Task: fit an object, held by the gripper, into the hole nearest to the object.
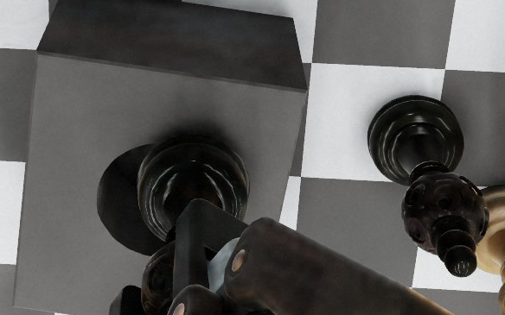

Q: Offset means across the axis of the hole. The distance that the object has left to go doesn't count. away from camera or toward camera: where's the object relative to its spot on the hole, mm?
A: toward camera, 8 mm
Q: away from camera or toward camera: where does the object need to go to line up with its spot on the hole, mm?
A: away from camera, 8 mm
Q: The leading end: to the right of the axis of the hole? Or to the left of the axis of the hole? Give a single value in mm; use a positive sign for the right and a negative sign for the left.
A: 8
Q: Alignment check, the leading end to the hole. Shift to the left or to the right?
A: Left
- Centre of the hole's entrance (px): (163, 202)
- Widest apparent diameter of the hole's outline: 133 px
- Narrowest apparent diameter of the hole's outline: 113 px
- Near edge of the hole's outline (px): (166, 142)
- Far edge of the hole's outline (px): (159, 258)
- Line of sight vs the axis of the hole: 32 deg
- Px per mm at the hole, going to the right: 3.8
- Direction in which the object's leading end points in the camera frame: [0.06, -0.38, 0.92]
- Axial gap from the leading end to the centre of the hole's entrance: 4 mm
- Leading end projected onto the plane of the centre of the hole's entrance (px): (194, 176)
